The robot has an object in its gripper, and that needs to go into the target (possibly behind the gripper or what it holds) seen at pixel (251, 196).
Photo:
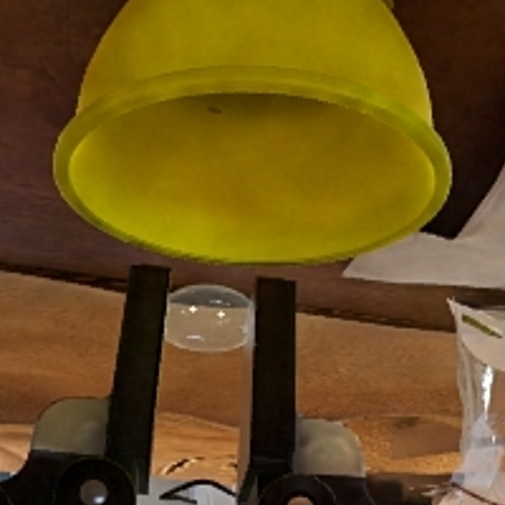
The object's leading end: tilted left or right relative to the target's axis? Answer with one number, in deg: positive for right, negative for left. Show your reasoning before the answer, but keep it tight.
Leading end at (208, 294)
10 mm back along its center line: (206, 341)
If it were straight, that would be at (205, 345)
The difference has a component of 0.8 px right
At about 5.42 px/mm, that's 0.8 / 5.42 = 0.1 mm
Its back end leans asin(0.1 / 10) = 1° that way, so its leading end points left
Answer: -1

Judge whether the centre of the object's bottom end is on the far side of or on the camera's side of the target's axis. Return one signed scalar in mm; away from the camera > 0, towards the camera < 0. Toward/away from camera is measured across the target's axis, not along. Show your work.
Leading end at (208, 294), target at (251, 196)
Gap along the axis ≈ 3.9 mm
Pushed straight in, it lands at (209, 275)
Its miss has a component of 79.5 px away from the camera
Scale that way ≈ 2.32 px/mm
Offset = 79.5 / 2.32 = 34.3 mm
Answer: +34.3

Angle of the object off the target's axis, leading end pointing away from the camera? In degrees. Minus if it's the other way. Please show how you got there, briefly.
Leading end at (208, 294)
10 mm back along its center line: (206, 341)
If it were straight, that would be at (205, 345)
The difference has a component of 2.5 px towards the camera
At about 1.46 px/mm, that's 2.5 / 1.46 = 1.7 mm
Its back end leans asin(1.7 / 10) = 10° that way, so its leading end points away from the camera
Answer: +10
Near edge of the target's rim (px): (261, 92)
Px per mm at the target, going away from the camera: 3.0
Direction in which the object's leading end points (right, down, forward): [0.04, -0.83, 0.56]
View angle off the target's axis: 63°
